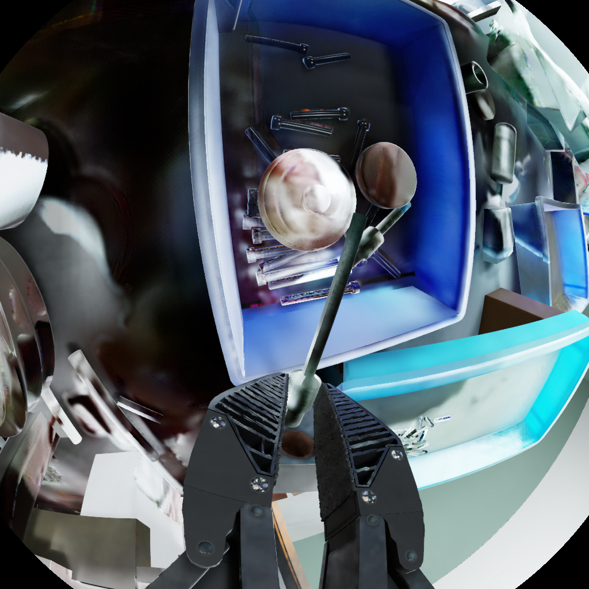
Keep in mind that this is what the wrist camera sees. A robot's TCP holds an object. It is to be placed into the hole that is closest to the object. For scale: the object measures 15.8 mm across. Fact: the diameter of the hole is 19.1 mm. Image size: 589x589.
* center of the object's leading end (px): (290, 420)
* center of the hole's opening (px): (296, 443)
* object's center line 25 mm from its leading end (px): (303, 386)
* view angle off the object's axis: 48°
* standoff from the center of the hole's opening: 8.0 mm
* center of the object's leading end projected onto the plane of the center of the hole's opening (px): (286, 430)

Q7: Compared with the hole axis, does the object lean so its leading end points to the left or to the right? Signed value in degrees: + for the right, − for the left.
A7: -1

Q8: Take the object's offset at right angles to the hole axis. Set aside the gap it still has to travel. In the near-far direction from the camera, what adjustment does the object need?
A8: Move it nearer the camera.

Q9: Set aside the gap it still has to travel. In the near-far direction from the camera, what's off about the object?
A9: It's too far from the camera.

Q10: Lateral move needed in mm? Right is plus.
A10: 7.7 mm

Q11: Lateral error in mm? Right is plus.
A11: -7.7 mm

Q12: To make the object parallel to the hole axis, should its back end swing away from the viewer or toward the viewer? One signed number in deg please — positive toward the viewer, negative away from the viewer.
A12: -2
